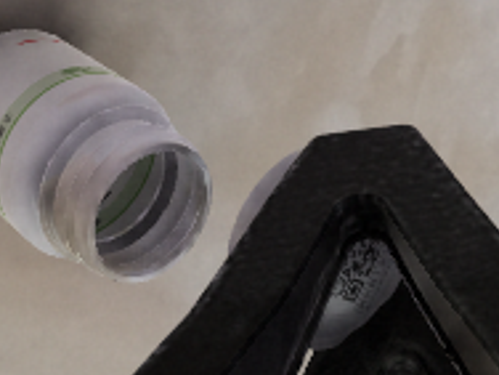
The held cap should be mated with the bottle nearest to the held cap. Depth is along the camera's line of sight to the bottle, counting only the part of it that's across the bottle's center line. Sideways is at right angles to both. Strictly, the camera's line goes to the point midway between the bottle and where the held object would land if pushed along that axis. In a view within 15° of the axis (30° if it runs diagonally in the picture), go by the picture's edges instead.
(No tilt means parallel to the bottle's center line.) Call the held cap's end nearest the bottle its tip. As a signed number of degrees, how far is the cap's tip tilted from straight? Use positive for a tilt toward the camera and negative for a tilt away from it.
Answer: +3.8°
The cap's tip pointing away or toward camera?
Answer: toward
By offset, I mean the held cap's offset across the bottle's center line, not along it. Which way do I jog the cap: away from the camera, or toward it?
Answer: toward
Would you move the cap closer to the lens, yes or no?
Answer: Yes
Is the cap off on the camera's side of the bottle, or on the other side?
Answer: the other side
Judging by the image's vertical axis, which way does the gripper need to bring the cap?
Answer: Down
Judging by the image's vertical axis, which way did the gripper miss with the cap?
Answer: Up
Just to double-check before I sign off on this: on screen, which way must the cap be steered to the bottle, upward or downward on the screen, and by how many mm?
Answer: Downward, 10 mm
